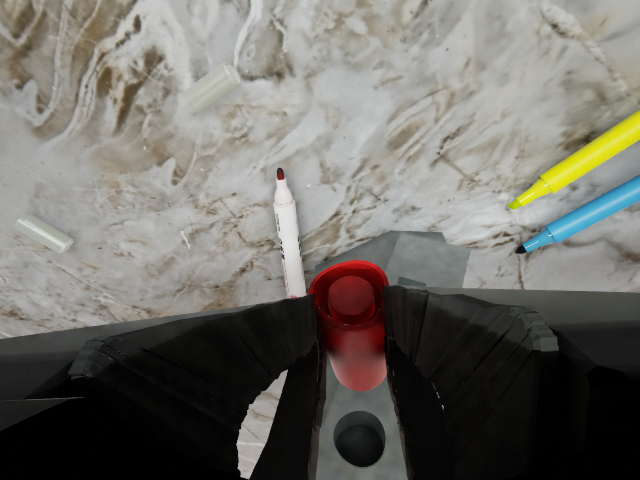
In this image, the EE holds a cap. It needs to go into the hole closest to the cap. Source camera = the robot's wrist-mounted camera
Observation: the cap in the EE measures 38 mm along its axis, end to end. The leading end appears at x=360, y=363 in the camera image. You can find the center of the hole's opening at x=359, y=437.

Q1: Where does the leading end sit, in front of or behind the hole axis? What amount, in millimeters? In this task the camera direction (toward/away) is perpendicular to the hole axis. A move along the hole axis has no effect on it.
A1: 0.4 mm in front
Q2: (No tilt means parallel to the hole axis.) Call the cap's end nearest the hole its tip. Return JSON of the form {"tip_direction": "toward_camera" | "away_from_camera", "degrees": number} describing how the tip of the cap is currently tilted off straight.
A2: {"tip_direction": "away_from_camera", "degrees": 4.9}
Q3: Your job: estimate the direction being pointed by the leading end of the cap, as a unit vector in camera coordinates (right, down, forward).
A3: [0.14, 0.64, 0.75]
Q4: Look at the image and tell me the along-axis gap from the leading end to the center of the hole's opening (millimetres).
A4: 64.3
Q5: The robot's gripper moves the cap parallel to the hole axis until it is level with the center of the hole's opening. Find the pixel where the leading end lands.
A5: x=360, y=438
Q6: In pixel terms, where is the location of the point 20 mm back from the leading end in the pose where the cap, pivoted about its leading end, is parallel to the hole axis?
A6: x=360, y=324
